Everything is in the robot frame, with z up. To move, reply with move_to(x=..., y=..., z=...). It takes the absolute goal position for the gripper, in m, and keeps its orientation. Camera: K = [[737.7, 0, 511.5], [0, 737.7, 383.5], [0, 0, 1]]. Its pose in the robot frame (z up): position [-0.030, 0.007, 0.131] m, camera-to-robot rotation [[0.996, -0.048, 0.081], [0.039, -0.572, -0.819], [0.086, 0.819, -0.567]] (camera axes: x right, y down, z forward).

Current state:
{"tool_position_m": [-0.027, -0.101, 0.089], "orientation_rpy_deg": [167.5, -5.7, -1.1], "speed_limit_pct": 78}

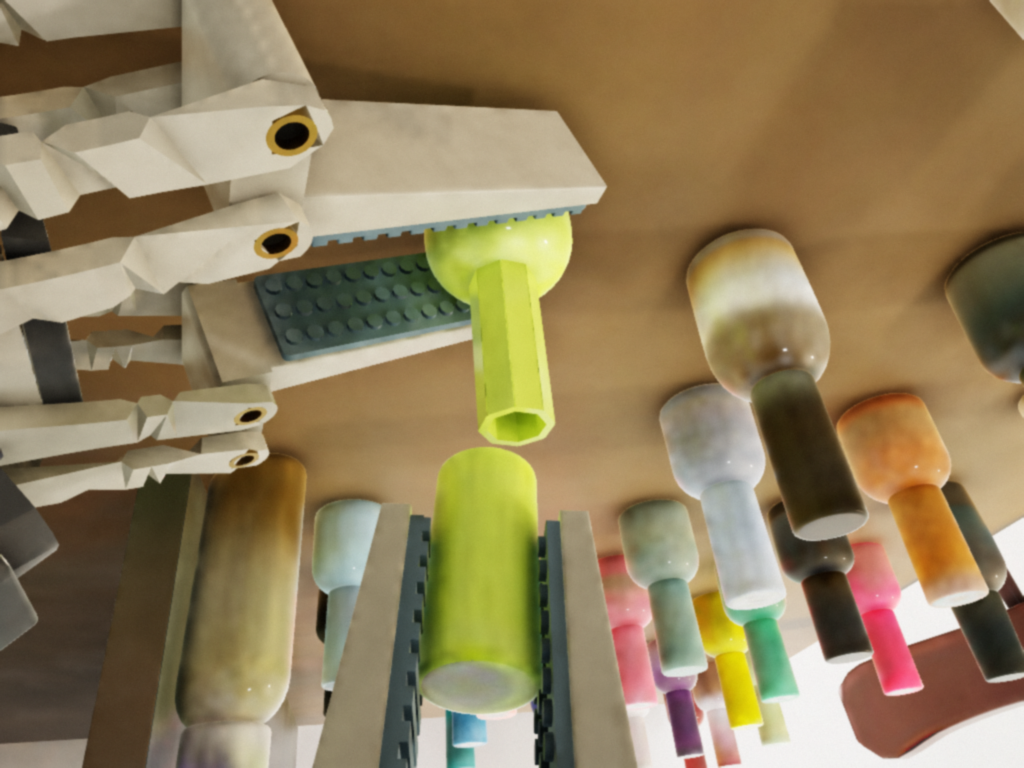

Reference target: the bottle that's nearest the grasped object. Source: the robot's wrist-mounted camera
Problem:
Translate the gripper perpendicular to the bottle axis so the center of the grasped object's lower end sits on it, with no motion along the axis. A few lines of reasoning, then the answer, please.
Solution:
Now at [-0.027, -0.101, 0.089]
Move by [0.005, 0.006, 0.000]
x: -0.027 + 0.005 = -0.022
y: -0.101 + 0.006 = -0.095
z: 0.089 + 0.000 = 0.089
So: move_to(x=-0.022, y=-0.095, z=0.089)
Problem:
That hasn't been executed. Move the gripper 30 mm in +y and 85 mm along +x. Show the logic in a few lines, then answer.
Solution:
Now at [-0.027, -0.101, 0.089]
Move by [0.085, 0.030, 0.000]
x: -0.027 + 0.085 = 0.058
y: -0.101 + 0.030 = -0.071
z: 0.089 + 0.000 = 0.089
So: move_to(x=0.058, y=-0.071, z=0.089)
